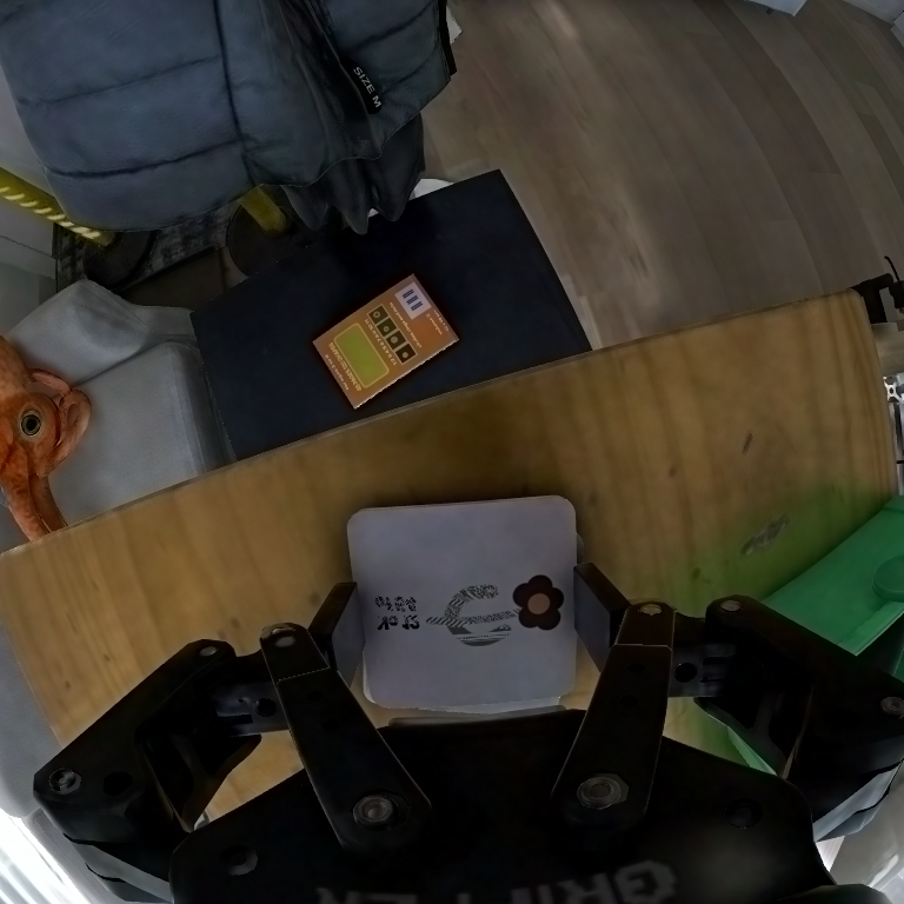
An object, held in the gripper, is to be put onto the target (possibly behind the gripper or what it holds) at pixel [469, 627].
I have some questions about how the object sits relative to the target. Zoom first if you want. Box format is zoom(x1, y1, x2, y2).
zoom(290, 370, 670, 750)
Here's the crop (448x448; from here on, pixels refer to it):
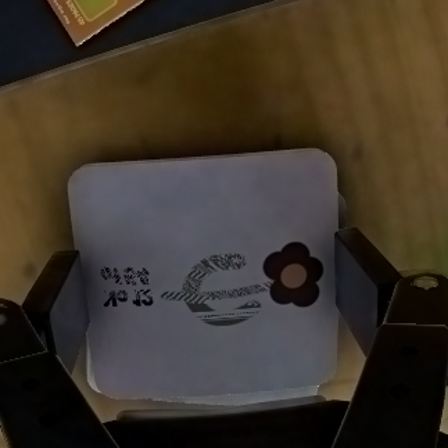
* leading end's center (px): (209, 282)
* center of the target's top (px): (211, 304)
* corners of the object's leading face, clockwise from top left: (68, 164), (332, 145), (332, 375), (100, 391)
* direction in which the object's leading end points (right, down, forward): [0.01, -0.05, 1.00]
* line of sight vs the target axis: 25°
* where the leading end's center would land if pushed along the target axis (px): (209, 279)
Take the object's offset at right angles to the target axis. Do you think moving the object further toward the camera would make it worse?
Yes
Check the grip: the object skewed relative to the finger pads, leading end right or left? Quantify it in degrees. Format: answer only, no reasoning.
right, 1°
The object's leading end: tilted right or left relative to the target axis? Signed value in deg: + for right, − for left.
-1
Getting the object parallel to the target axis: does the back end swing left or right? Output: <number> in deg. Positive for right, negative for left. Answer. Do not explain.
-1
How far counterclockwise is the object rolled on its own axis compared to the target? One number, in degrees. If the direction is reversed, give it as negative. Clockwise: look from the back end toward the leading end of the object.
9
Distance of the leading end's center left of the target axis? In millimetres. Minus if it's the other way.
0.4
